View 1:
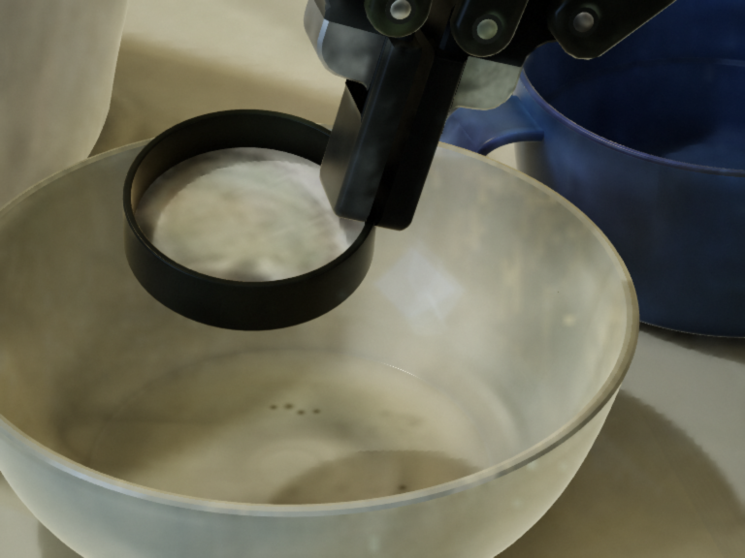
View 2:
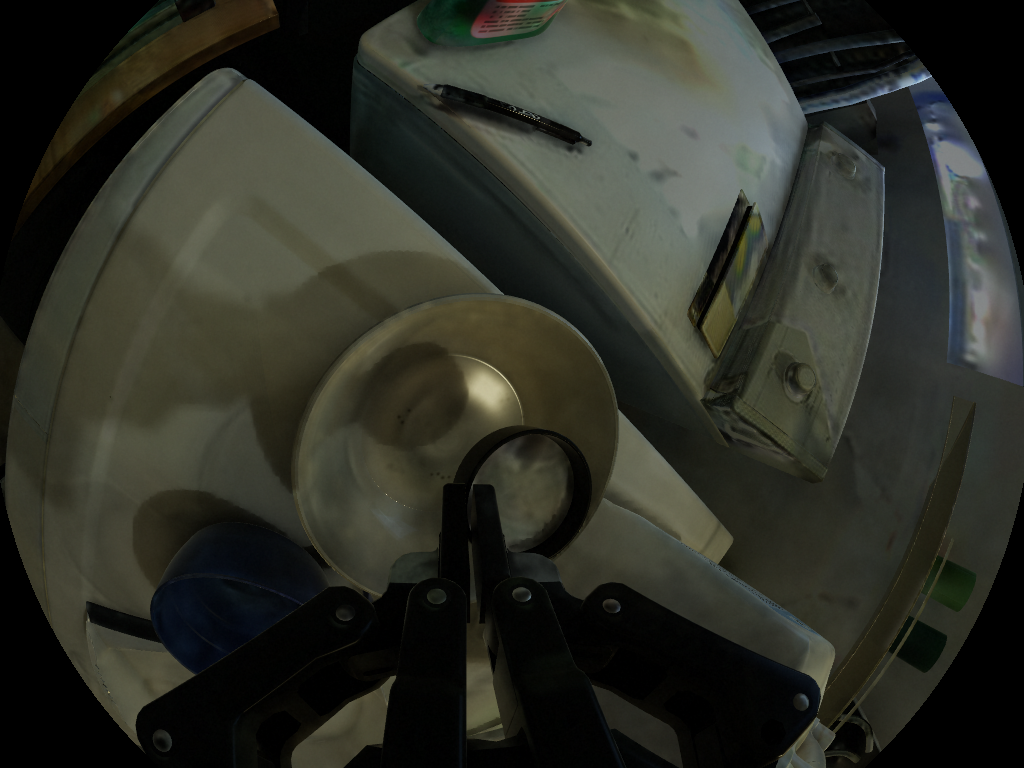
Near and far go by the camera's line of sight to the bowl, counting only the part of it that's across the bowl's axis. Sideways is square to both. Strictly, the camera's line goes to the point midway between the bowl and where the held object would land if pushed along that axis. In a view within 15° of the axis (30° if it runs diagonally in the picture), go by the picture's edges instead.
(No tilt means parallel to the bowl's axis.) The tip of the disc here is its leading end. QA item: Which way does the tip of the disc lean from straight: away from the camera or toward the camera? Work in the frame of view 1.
The tip leans 13° away from the camera.
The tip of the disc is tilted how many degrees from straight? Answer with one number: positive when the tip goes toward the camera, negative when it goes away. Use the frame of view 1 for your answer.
-13°
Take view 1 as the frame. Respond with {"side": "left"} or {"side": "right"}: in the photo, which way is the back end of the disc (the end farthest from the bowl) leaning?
{"side": "right"}
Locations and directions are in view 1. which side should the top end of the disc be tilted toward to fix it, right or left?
left
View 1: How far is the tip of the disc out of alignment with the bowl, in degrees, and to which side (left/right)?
2 degrees, left
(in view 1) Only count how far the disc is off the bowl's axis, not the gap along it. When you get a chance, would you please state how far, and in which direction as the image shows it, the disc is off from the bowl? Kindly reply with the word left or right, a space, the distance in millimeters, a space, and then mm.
left 8 mm
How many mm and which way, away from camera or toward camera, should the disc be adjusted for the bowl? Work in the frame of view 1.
2 mm away from the camera.
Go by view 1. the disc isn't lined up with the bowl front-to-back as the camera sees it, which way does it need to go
back, away from the camera
